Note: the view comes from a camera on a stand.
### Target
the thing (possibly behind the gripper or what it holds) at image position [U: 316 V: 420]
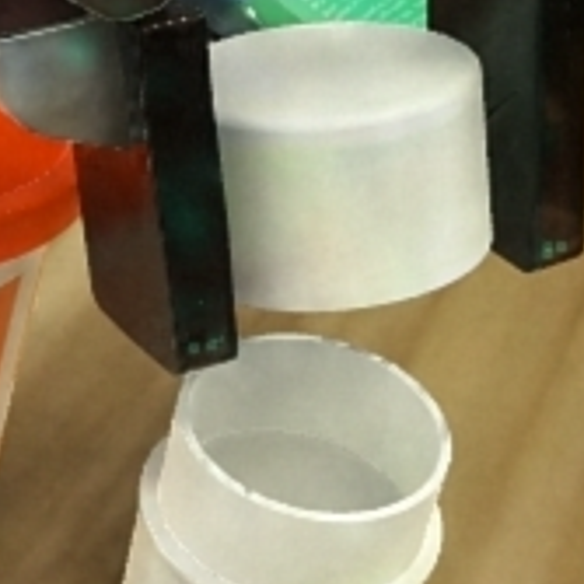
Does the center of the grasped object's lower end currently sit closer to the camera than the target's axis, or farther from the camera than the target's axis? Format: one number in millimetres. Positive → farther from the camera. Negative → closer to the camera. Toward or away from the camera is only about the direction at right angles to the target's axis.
4.9
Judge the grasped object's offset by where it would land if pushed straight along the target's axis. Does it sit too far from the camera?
Yes.
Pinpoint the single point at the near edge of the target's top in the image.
(292, 513)
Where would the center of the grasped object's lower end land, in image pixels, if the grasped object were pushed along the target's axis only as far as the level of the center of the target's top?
(299, 387)
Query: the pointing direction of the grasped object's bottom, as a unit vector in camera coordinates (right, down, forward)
[0.03, 0.94, 0.33]
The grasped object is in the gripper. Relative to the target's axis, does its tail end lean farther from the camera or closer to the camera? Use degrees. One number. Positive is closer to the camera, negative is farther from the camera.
-11
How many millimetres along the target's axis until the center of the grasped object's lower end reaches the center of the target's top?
19.0 mm
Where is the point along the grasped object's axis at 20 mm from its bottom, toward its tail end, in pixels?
(321, 63)
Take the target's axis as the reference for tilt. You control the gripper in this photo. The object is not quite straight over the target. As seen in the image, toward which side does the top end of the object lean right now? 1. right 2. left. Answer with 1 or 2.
2
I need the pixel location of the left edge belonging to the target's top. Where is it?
(178, 387)
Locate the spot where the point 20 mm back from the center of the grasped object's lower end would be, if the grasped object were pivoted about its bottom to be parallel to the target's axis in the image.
(376, 85)
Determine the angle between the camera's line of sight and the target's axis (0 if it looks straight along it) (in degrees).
51°
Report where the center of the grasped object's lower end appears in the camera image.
(335, 246)
